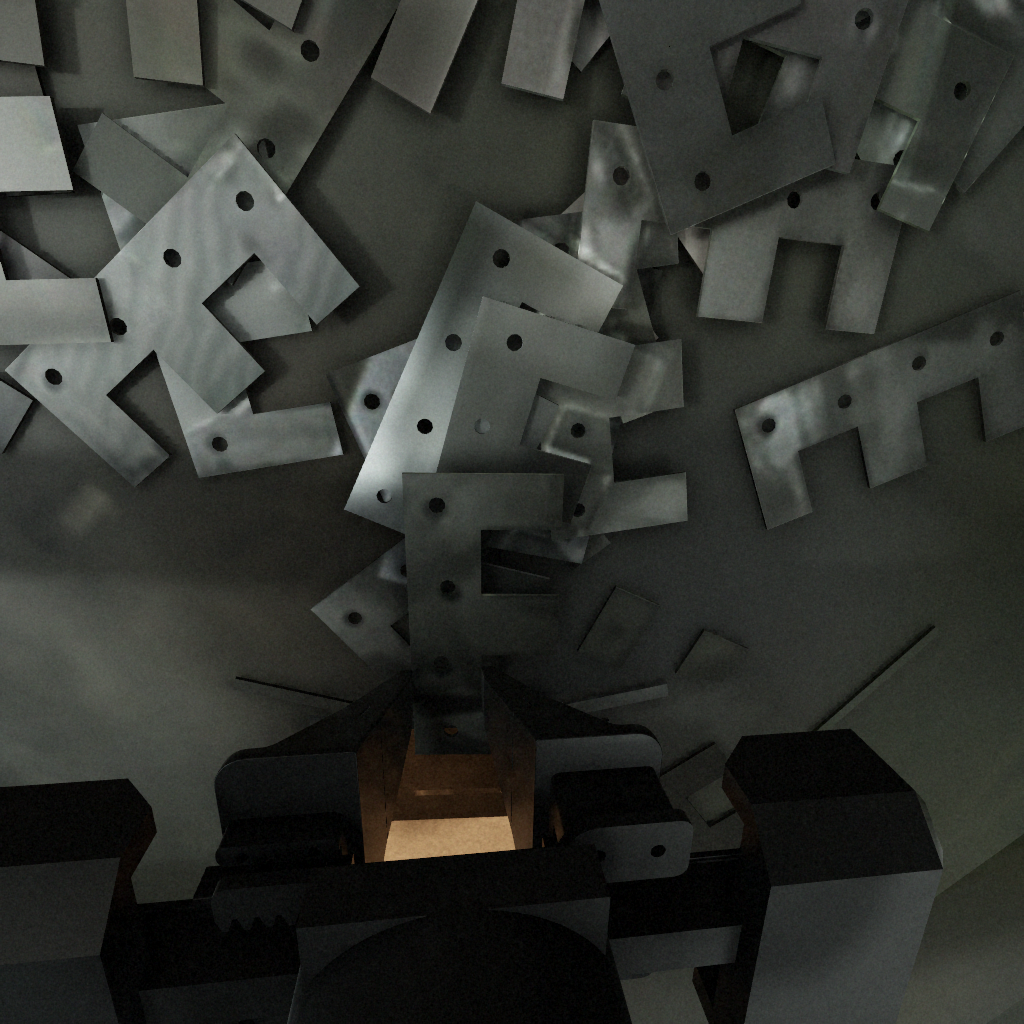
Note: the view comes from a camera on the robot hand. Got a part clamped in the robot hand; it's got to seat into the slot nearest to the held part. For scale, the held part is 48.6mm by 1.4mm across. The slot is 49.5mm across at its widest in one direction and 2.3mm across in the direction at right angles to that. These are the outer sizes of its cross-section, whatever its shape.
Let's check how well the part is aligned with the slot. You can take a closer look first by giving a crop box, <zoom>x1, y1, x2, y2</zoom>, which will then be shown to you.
<zoom>210, 460, 660, 910</zoom>
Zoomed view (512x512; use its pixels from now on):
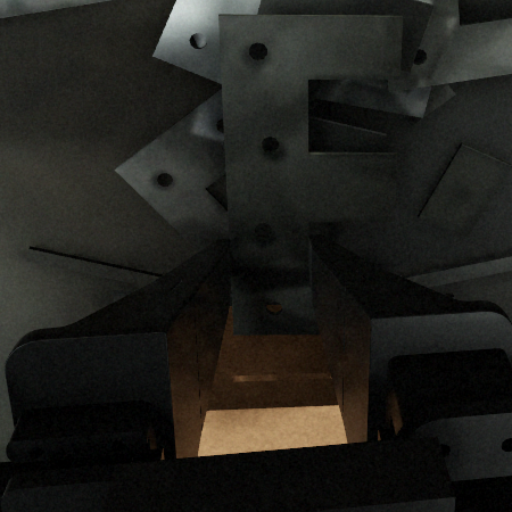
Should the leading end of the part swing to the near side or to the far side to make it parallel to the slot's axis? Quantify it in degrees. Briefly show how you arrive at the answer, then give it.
Leading end at [312, 333]
50 mm back along its center line: [311, 190]
If it were straight, that would be at [314, 192]
The difference has a component of 1.9 px to the far side
At about 1.79 px/mm, that's 1.9 / 1.79 = 1.1 mm
Its back end leans asin(1.1 / 50) = 1° that way, so its leading end points to the near side
Answer: 1° to the far side
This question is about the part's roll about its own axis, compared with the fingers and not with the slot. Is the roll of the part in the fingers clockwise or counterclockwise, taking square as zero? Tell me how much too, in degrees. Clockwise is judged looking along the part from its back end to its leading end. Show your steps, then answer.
Across its leading end, its midline runs from [233, 333] to [389, 333]
Square in the fingers, that would run from [233, 339] to [388, 327]
So it's rolled about 6° clockwise
Answer: 6° clockwise
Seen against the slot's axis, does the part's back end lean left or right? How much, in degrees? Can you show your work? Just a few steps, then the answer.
Leading end at [312, 333]
50 mm back along its center line: [311, 190]
If it were straight, that would be at [314, 192]
The difference has a component of 2.6 px left
At about 3.47 px/mm, that's 2.6 / 3.47 = 0.7 mm
Its back end leans asin(0.7 / 50) = 1° that way, so its leading end points right
Answer: 1° left
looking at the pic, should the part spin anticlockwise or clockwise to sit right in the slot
anticlockwise
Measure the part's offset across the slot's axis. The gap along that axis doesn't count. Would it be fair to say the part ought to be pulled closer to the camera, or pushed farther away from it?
pulled
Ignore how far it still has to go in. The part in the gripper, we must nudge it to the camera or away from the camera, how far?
To the camera, 5.5 mm.
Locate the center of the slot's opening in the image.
[312, 376]
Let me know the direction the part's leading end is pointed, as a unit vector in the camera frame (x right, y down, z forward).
[-0.01, 0.95, 0.30]
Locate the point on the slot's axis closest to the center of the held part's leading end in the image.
[313, 346]
